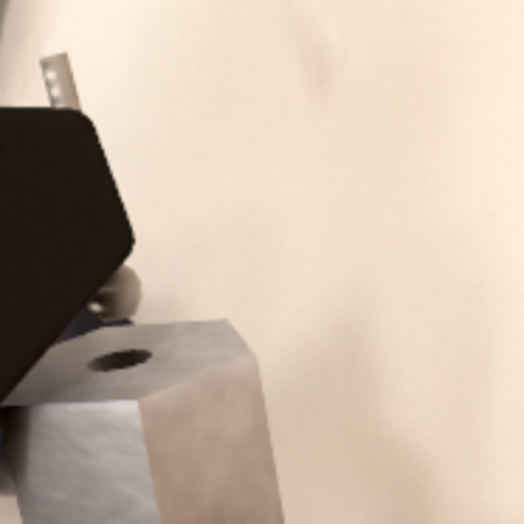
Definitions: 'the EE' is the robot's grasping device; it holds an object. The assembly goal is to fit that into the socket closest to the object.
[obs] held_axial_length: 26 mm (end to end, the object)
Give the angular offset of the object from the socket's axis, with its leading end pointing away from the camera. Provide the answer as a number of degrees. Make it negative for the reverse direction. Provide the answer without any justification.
-5
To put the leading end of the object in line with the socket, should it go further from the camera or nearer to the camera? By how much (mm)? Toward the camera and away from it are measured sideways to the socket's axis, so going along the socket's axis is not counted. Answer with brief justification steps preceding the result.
Leading end at (119, 317), socket at (119, 360)
Gap along the axis ≈ 4.3 mm
Pushed straight in, it lands at (127, 358)
Its miss has a component of 0.0 px further from the camera
Scale that way ≈ 2.72 px/mm
Offset = 0.0 / 2.72 = 0.0 mm
=> 0.0 mm
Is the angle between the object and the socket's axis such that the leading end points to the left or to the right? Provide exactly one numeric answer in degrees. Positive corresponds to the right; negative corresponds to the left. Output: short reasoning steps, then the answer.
Leading end at (119, 317)
20 mm back along its center line: (70, 116)
If it were straight, that would be at (81, 115)
The difference has a component of 10.8 px to the left
At about 10.52 px/mm, that's 10.8 / 10.52 = 1.0 mm
Its rear end leans asin(1.0 / 20) = 3° that way, so its leading end points to the right
=> 3
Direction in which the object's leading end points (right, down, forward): [0.23, 0.95, 0.20]
